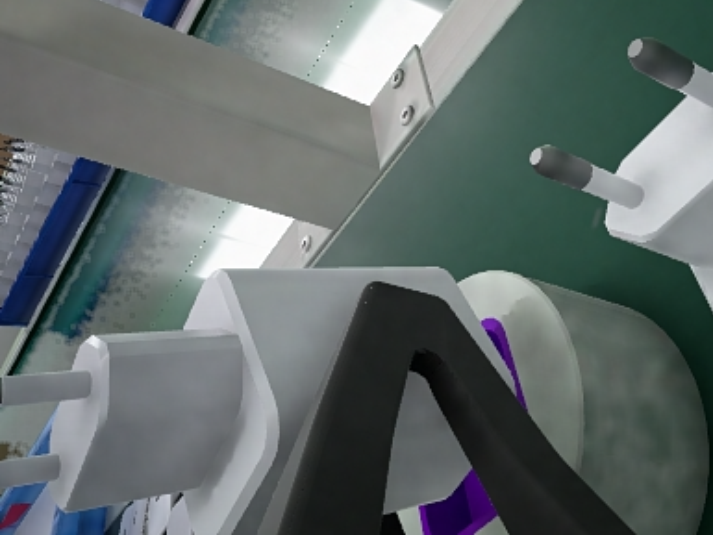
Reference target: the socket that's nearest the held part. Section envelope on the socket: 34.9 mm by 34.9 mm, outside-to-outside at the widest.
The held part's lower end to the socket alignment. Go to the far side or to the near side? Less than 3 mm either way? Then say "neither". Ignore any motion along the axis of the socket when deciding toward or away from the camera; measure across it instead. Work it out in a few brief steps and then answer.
Leading end at [440, 381], socket at [463, 433]
Gap along the axis ≈ 18.5 mm
Pushed straight in, it lands at [517, 396]
Its miss has a component of 47.4 px to the near side
Scale that way ≈ 3.02 px/mm
Offset = 47.4 / 3.02 = 15.7 mm
Answer: Far side
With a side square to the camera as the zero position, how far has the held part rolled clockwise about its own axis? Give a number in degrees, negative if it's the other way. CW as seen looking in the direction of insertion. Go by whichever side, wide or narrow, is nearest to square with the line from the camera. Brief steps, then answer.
Across its leading end, its midline runs from [404, 313] to [482, 458]
Square to the camera, that would run from [431, 291] to [450, 475]
So it's rolled about 34° counterclockwise
Answer: -34
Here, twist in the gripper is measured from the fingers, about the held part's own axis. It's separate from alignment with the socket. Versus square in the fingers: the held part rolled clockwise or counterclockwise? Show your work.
Across its leading end, its midline runs from [404, 313] to [482, 458]
Square in the fingers, that would run from [408, 308] to [477, 464]
So it's rolled about 6° counterclockwise
Answer: Counterclockwise
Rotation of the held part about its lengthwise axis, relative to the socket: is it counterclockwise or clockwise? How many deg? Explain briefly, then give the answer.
Across its leading end, its midline runs from [404, 313] to [482, 458]
Matched to the socket, that would run from [408, 307] to [477, 464]
So it's rolled about 7° counterclockwise
Answer: 7° counterclockwise
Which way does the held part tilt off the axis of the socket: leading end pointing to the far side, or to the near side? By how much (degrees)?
5° to the far side
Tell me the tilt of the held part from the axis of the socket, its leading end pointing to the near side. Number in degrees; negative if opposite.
-5
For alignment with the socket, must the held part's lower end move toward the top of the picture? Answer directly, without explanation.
No
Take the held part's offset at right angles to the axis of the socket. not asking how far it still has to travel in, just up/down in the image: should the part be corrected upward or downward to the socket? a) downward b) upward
a
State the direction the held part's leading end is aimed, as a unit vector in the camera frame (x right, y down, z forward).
[0.76, 0.07, 0.65]
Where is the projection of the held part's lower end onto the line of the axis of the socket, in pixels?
[388, 421]
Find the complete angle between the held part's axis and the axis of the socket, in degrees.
15
